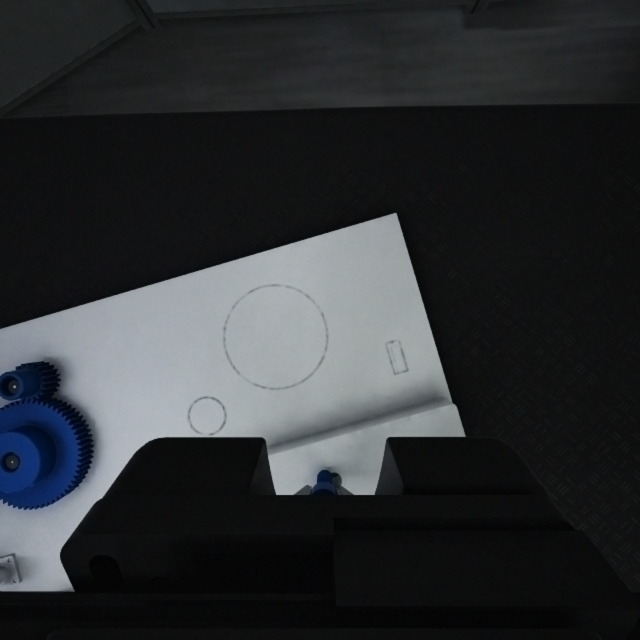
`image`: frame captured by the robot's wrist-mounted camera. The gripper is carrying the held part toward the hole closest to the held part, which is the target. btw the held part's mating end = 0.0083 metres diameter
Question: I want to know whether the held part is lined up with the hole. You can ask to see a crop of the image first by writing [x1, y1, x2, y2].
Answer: [300, 430, 400, 530]
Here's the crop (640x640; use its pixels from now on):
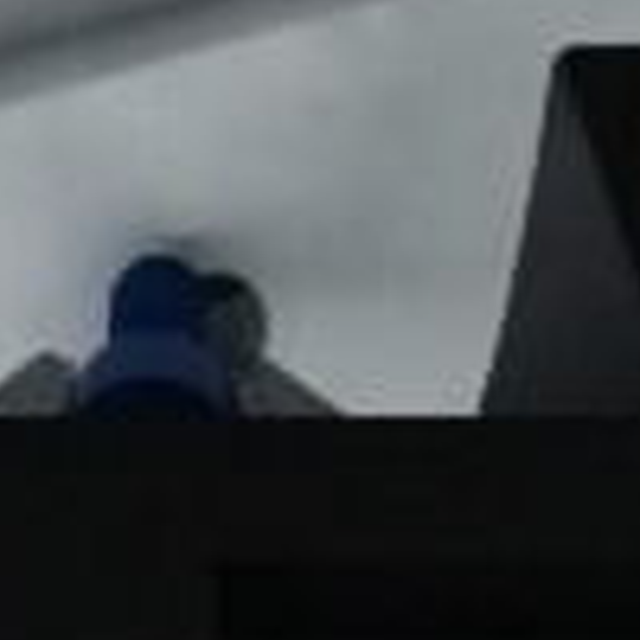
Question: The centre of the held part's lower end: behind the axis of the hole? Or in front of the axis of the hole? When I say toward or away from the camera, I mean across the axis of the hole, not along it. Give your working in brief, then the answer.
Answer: Leading end at (159, 303), hole at (214, 327)
Gap along the axis ≈ 2.1 mm
Pushed straight in, it lands at (159, 291)
Its miss has a component of 35.0 px toward the viewer
Scale that way ≈ 11.94 px/mm
Offset = 35.0 / 11.94 = 2.9 mm
So: in front
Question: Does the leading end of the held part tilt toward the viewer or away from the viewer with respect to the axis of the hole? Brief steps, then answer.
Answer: If it were straight, the held part would be seen about 25° from end-on
It's seen about 22° from end-on
Its back end leans 25 - 22 = 3° toward the viewer, so its leading end points away from the viewer
So: away
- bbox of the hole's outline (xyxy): [161, 273, 268, 381]
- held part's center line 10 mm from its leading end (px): (155, 356)
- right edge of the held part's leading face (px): (209, 304)
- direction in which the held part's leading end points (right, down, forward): [0.05, 0.07, 1.00]
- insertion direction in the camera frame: [0.03, 0.02, 1.00]
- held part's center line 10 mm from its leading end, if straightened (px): (157, 363)
